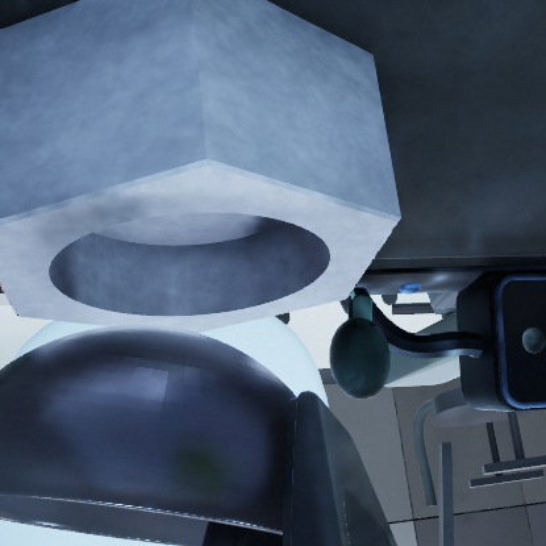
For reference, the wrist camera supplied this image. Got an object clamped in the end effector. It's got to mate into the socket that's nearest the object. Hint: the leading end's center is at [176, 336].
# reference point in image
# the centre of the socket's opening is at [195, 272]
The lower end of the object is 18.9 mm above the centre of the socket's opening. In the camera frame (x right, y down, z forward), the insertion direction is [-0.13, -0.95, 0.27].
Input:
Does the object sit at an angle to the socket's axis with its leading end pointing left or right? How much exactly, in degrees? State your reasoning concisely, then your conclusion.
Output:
Leading end at [176, 336]
20 mm back along its center line: [148, 479]
If it were straight, that would be at [187, 480]
The difference has a component of 39.2 px left
At about 7.83 px/mm, that's 39.2 / 7.83 = 5.0 mm
Its tail end leans asin(5.0 / 20) = 14° that way, so its leading end points right
Final answer: Right, 14°
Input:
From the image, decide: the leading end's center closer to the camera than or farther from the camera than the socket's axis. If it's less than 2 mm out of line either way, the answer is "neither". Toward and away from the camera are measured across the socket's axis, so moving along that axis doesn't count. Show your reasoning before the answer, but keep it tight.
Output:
Leading end at [176, 336], socket at [195, 272]
Gap along the axis ≈ 18.9 mm
Pushed straight in, it lands at [166, 213]
Its miss has a component of 60.0 px closer to the camera
Scale that way ≈ 2.52 px/mm
Offset = 60.0 / 2.52 = 23.8 mm
Final answer: Closer
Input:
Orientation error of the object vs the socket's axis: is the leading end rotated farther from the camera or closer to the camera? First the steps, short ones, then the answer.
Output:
If it were straight, the object would be seen about 73° from end-on
It's seen about 72° from end-on
Its tail end leans 73 - 72 = 1° closer to the camera, so its leading end points farther from the camera
Final answer: Farther
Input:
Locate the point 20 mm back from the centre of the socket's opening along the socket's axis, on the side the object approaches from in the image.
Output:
[204, 381]
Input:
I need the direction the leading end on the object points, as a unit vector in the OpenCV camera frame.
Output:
[0.11, -0.93, 0.35]
